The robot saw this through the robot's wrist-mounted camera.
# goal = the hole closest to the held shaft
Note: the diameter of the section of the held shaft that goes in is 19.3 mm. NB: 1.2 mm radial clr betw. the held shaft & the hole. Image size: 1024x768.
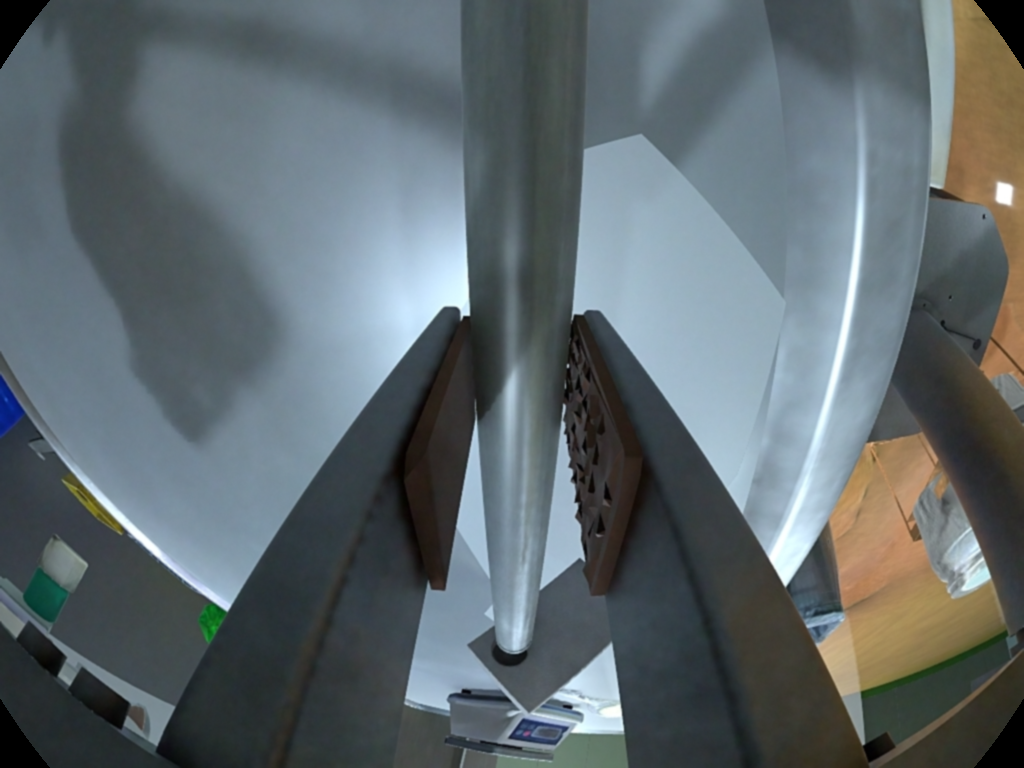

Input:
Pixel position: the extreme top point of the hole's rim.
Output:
[509, 632]

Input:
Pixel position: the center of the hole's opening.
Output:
[509, 649]

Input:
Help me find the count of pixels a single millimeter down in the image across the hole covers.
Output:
1.6

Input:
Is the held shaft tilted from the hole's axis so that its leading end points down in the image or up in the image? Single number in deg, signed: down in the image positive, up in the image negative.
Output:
2

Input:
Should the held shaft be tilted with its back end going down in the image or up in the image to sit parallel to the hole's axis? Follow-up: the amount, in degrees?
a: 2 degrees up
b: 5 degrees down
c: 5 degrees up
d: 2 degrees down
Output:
d

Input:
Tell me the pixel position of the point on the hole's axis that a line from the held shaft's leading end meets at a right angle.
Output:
[509, 641]

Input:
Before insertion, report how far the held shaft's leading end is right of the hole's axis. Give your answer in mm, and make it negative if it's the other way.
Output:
2

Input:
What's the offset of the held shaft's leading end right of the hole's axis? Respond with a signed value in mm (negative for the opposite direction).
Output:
2

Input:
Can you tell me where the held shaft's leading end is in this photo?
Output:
[513, 637]

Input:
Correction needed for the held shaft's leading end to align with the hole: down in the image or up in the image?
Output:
Down

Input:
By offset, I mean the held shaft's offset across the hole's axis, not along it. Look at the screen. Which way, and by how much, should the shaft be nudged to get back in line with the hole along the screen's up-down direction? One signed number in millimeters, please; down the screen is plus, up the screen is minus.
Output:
+2 mm

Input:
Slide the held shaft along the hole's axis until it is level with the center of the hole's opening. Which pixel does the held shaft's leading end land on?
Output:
[513, 646]

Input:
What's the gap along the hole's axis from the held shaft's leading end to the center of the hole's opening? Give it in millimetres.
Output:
Can't tell exactly from nearly end-on: about 2 to 28 mm. A side view would settle it.

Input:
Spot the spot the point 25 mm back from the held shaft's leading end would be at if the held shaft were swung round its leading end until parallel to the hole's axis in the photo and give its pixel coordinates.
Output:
[514, 625]

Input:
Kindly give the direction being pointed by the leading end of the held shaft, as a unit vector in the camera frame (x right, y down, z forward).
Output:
[0.00, 0.79, 0.61]

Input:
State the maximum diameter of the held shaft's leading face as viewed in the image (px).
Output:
36

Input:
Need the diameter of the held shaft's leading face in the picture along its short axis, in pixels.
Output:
32

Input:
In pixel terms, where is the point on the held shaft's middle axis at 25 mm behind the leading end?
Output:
[514, 623]
